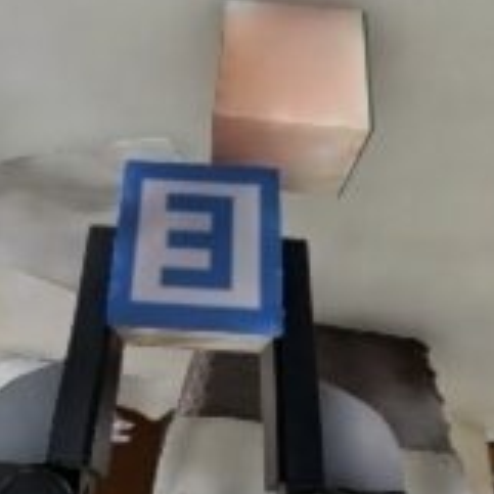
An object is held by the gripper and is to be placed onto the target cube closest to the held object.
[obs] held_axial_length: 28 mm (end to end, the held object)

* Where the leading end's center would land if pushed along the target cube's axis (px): (203, 170)
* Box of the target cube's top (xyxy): [207, 113, 376, 199]
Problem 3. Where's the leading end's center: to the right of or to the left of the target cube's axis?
Left
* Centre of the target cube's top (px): (282, 160)
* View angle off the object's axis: 70°
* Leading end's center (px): (201, 189)
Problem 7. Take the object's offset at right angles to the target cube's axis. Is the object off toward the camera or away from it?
away
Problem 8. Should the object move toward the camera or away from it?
toward
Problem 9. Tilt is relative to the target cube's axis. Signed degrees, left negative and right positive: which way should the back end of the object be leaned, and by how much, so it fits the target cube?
-3°
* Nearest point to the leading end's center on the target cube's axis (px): (282, 180)
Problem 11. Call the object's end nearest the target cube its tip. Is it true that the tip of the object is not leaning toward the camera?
No
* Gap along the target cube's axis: 4.3 mm
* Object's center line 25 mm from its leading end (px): (194, 320)
